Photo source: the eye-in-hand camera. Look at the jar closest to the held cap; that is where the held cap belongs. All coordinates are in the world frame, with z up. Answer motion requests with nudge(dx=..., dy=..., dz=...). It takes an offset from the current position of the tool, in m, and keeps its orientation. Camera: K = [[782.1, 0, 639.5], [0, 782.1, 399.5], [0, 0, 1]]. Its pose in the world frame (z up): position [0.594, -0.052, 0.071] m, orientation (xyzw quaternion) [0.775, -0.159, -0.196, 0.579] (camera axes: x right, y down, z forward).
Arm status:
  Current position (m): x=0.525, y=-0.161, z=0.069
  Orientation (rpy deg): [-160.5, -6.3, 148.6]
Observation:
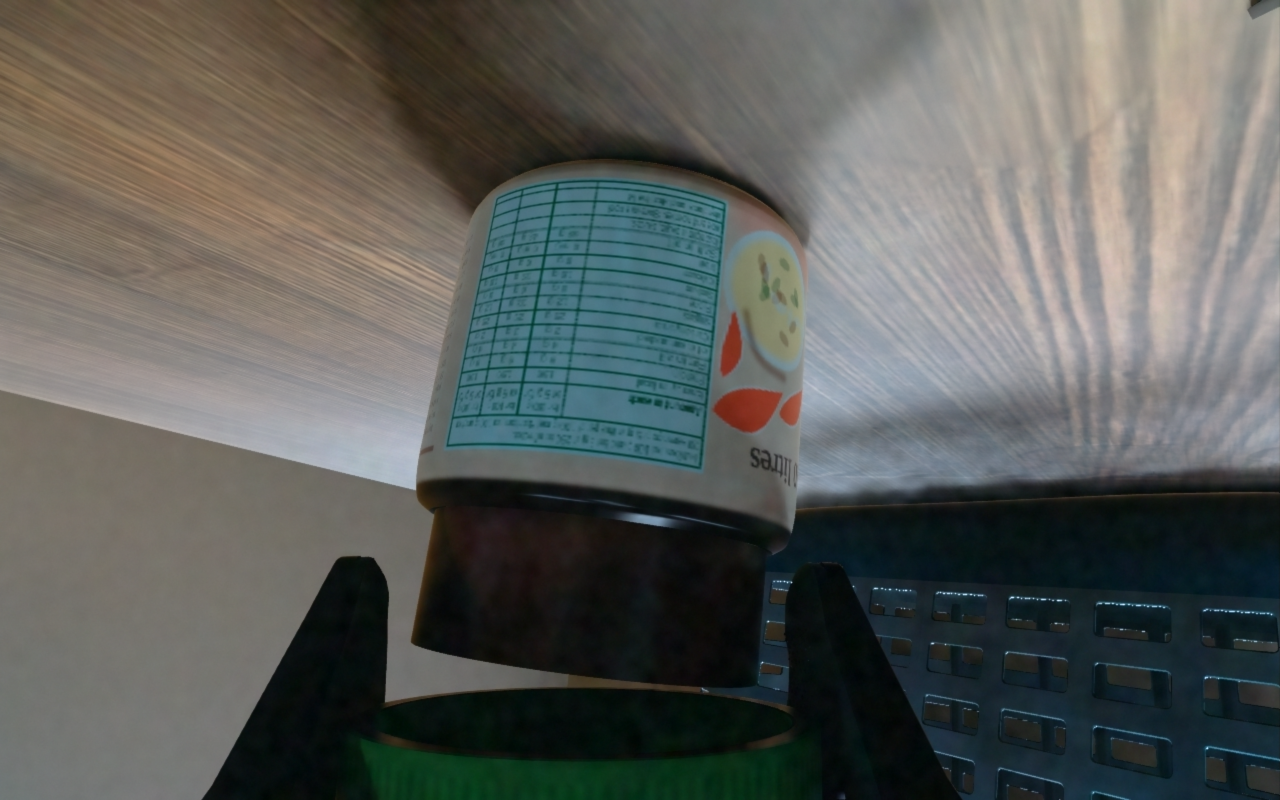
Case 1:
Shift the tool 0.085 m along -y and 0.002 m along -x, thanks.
nudge(dx=-0.002, dy=-0.085, dz=0.000)

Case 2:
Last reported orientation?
[-160.5, -6.3, 148.6]
